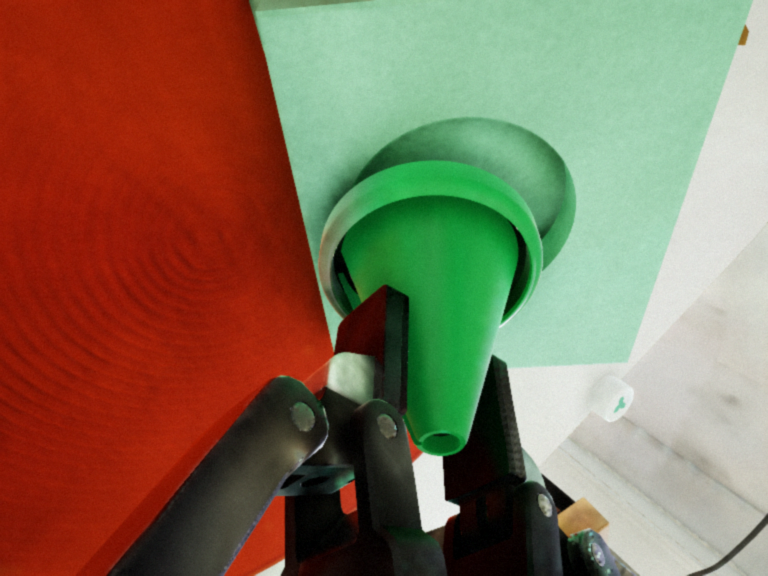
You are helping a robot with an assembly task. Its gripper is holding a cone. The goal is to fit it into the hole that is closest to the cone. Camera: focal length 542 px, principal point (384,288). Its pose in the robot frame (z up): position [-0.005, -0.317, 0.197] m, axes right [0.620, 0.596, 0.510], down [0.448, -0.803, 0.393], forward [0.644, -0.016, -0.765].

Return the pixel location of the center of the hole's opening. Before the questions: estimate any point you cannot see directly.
(459,224)
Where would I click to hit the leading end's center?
(428,255)
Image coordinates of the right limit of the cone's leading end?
(537,242)
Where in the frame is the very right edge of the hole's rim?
(575,209)
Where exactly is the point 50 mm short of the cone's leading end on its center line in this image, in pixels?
(436,378)
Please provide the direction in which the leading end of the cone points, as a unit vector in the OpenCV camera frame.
[0.02, -0.68, 0.73]
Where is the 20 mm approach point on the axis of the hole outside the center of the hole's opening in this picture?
(465,265)
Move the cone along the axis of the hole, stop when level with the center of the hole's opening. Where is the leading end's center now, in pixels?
(427,247)
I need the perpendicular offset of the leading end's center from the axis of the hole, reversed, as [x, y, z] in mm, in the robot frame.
[-1.3, 11.3, 7.1]
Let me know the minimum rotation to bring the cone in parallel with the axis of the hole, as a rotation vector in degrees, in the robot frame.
[0, 1, 0]
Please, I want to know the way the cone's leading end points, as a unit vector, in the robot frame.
[0.18, 0.54, -0.82]
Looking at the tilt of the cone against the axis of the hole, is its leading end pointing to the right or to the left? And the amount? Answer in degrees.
right, 0.5°
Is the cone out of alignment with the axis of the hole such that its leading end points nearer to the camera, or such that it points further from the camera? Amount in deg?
further, 0.6°
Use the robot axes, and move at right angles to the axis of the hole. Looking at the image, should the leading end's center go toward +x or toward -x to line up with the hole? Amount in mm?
-x, 1.3 mm
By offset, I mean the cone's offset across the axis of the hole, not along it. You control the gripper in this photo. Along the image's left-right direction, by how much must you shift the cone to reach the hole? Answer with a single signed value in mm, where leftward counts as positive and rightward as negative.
-11.0 mm
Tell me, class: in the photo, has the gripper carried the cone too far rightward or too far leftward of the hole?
It has carried it too far leftward.
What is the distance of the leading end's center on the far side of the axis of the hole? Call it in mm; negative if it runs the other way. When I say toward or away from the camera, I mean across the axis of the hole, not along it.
7.7
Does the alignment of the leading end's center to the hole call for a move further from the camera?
no
